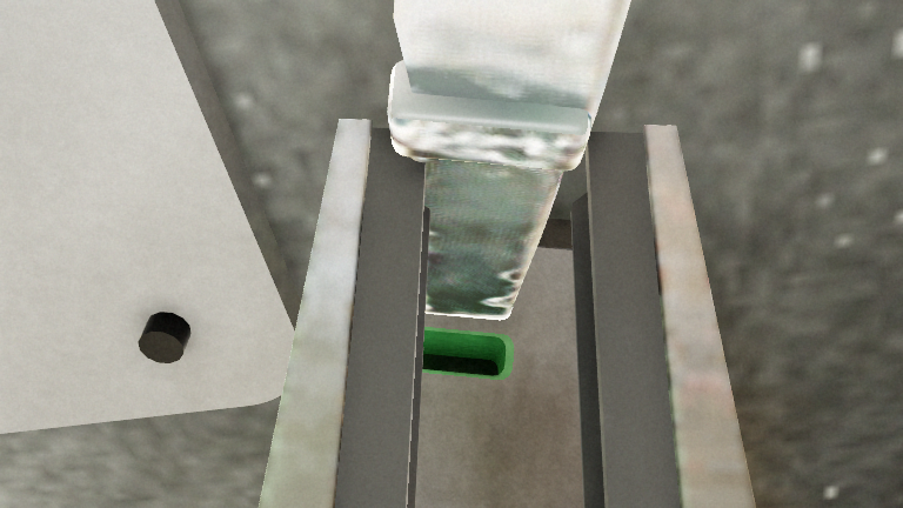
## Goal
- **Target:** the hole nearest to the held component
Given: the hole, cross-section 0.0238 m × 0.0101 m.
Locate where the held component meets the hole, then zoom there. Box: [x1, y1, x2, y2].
[290, 170, 580, 460]
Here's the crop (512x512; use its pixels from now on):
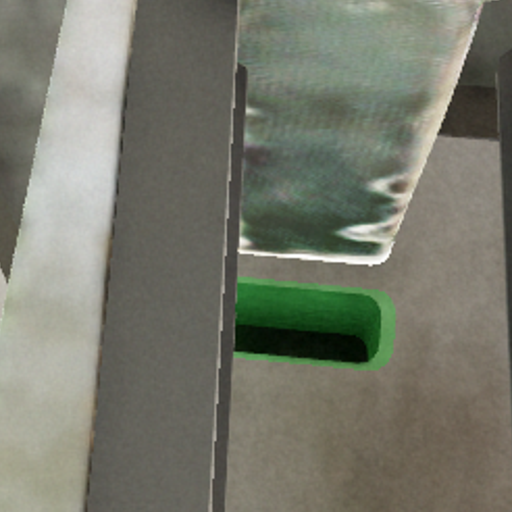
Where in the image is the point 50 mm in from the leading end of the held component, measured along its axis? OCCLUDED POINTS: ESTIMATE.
(324, 112)
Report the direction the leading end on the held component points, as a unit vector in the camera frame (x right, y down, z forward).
[-0.02, 0.29, 0.96]
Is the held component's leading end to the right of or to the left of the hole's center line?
right
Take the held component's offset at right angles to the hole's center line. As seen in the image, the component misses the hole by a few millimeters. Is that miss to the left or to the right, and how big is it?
To the right, 0.9 mm
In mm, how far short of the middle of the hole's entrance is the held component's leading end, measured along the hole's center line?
Hard to tell when looking along the axis: probably 18 to 42 mm. A look from the side would settle it.
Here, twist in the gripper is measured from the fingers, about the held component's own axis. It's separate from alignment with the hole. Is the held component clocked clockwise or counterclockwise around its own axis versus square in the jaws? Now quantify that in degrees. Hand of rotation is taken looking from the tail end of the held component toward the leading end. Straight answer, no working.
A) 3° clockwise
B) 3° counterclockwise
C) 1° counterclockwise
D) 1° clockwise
A
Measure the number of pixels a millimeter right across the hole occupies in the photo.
7.0
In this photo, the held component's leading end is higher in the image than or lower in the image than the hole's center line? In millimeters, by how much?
higher, 6.9 mm
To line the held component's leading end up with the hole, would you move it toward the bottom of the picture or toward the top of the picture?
down
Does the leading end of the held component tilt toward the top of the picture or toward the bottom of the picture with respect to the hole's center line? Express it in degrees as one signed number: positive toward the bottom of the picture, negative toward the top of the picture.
0
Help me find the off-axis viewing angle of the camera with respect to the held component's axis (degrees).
14°
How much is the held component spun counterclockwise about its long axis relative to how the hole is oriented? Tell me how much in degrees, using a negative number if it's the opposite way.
+1
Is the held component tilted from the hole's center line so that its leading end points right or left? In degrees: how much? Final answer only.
left, 1°
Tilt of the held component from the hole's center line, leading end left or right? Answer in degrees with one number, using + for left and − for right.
+1
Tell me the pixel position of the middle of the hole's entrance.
(297, 322)
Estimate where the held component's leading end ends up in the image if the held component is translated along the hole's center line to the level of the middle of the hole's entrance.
(304, 275)
